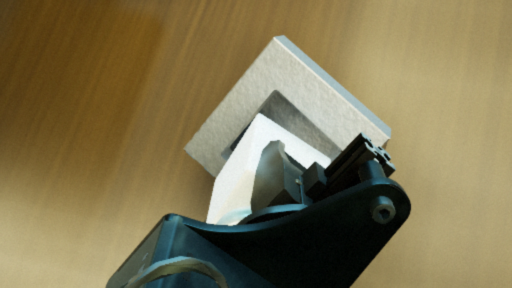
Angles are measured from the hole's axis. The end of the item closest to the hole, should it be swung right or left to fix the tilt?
It should be swung right.
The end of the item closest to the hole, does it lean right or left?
It leans left.
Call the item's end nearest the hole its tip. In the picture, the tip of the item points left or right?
left
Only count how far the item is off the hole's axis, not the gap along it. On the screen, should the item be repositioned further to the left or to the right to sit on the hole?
It should be repositioned further to the right.
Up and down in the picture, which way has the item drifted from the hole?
Down
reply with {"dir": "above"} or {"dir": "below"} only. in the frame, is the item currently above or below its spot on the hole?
{"dir": "below"}
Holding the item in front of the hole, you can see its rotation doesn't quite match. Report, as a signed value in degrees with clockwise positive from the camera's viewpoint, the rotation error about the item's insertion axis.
-7 degrees
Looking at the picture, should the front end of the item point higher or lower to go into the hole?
lower
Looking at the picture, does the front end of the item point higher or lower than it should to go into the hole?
higher
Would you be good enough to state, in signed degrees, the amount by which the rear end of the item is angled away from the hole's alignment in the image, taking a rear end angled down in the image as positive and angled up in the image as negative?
+5°
